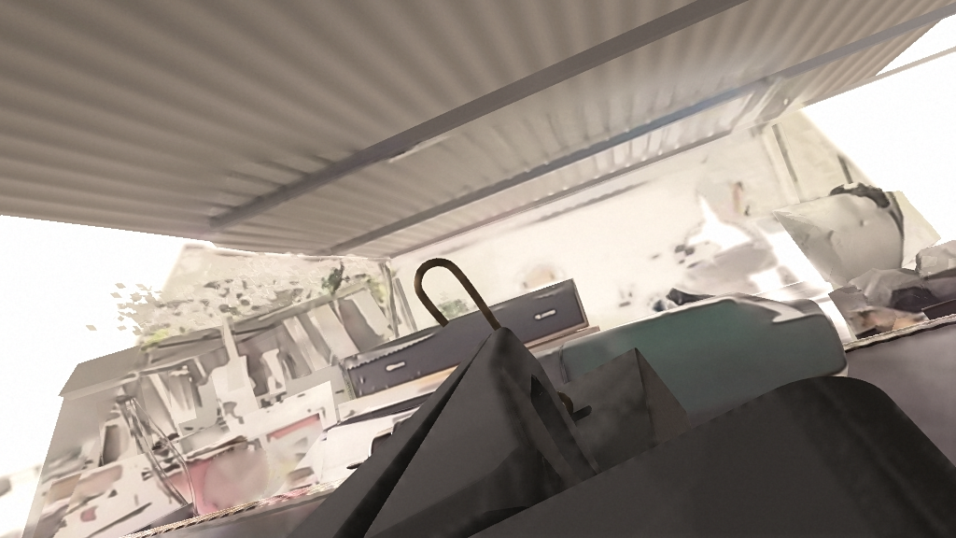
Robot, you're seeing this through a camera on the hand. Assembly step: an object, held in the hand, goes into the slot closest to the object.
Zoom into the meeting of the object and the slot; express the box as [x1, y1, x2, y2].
[530, 370, 630, 470]
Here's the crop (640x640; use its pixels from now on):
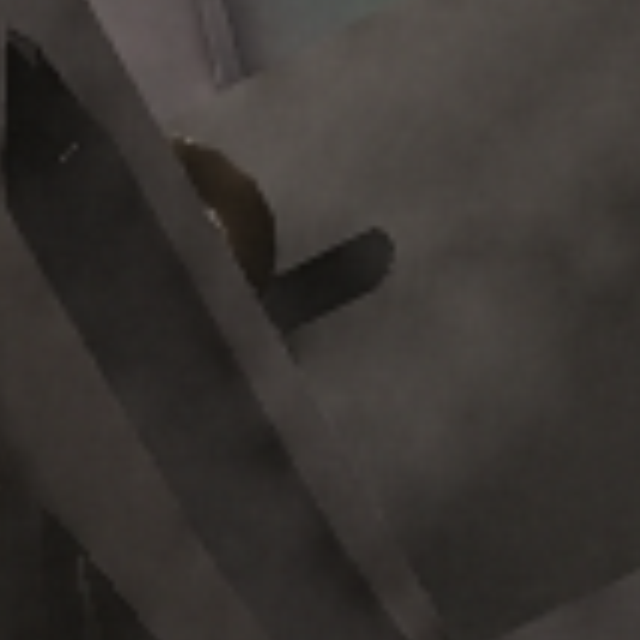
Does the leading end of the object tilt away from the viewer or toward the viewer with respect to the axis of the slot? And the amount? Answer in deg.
toward, 10.5 degrees
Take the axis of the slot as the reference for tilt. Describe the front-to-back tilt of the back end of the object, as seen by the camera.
Leaning away from the camera
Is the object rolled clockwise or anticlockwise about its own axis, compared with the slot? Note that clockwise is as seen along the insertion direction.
anticlockwise
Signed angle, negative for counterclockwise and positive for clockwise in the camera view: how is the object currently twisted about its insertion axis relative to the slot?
-17.5°
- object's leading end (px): (232, 333)
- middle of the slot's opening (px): (281, 303)
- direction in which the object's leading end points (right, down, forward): [0.61, 0.79, 0.08]
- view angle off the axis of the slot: 56.8 degrees
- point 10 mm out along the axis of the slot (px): (123, 120)
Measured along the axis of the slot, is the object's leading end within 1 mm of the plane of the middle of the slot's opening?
yes
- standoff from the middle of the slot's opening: 0.4 mm
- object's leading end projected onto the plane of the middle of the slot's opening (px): (238, 340)
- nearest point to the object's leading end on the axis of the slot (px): (275, 295)
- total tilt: 11.0 degrees
